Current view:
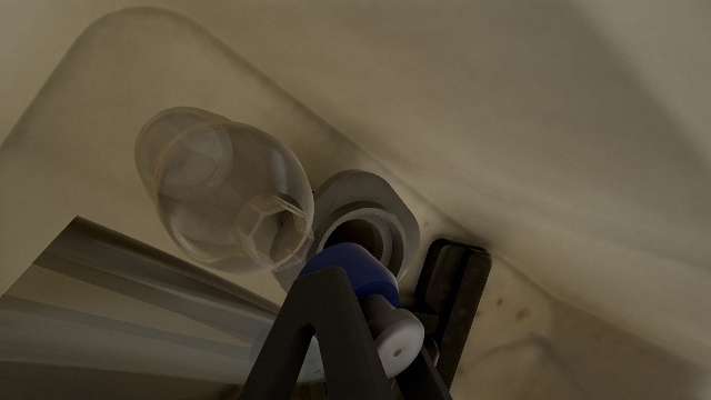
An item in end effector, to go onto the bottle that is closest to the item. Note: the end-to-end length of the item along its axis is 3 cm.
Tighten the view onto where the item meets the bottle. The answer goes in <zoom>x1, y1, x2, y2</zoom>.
<zoom>170, 170, 390, 390</zoom>
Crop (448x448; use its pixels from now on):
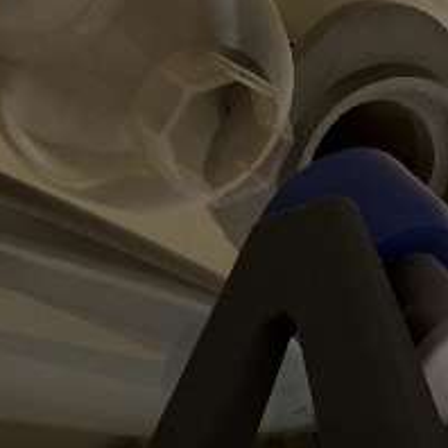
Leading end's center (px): x=333, y=230
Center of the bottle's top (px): x=229, y=139
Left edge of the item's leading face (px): x=247, y=255
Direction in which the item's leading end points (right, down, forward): [-0.54, -0.44, 0.72]
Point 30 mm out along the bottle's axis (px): x=309, y=209
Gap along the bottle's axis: 17.4 mm
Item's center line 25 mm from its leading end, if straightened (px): x=421, y=307
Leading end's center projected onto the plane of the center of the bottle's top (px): x=286, y=189
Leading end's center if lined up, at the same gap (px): x=272, y=177

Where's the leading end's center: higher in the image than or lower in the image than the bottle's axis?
Lower

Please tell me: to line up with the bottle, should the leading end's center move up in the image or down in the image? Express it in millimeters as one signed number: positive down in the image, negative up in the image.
-9.4

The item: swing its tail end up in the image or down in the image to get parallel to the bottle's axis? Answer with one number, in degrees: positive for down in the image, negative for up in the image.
-14

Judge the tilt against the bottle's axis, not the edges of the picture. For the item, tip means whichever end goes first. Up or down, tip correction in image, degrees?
Down 14°

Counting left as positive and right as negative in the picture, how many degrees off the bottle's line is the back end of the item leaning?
-7°

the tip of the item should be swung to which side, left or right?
right
